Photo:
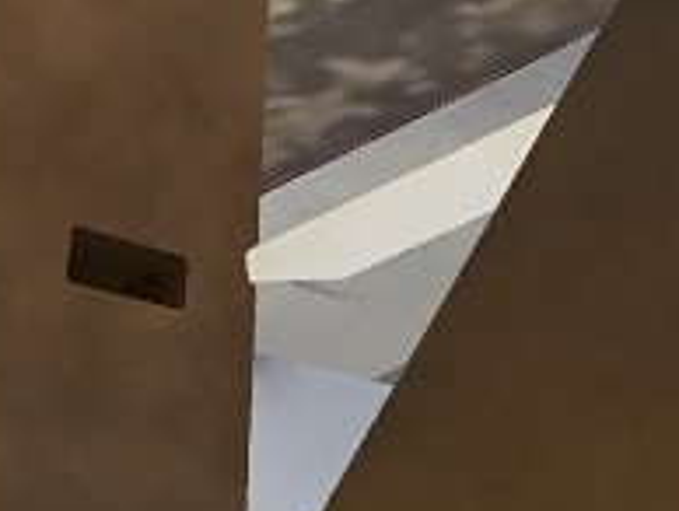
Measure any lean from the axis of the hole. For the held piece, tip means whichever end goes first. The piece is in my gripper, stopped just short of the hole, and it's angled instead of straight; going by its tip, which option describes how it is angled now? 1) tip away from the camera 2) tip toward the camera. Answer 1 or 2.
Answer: 1
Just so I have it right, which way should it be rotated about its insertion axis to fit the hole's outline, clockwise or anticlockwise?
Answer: Clockwise
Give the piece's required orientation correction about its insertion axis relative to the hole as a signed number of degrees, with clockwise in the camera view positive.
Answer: 12°
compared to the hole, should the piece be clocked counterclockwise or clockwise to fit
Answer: clockwise
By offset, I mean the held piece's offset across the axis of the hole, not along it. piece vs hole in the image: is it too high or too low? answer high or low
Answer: low
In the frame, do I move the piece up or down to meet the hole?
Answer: up
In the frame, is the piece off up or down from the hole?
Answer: down
